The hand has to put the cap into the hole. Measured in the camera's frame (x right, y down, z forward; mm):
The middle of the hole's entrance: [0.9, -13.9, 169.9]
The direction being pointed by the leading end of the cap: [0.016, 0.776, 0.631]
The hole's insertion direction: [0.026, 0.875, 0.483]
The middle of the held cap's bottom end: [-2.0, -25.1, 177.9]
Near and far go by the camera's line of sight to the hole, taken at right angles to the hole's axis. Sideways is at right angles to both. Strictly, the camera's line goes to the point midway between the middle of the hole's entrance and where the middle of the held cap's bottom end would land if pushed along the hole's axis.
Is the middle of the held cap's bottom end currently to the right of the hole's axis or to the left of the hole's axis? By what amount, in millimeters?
left, 2.6 mm
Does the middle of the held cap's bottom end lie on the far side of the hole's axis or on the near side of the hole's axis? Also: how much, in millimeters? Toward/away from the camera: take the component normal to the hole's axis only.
far side, 12.4 mm
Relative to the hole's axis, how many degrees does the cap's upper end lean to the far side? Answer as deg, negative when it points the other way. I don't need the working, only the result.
-10
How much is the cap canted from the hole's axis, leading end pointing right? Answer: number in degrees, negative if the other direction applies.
0
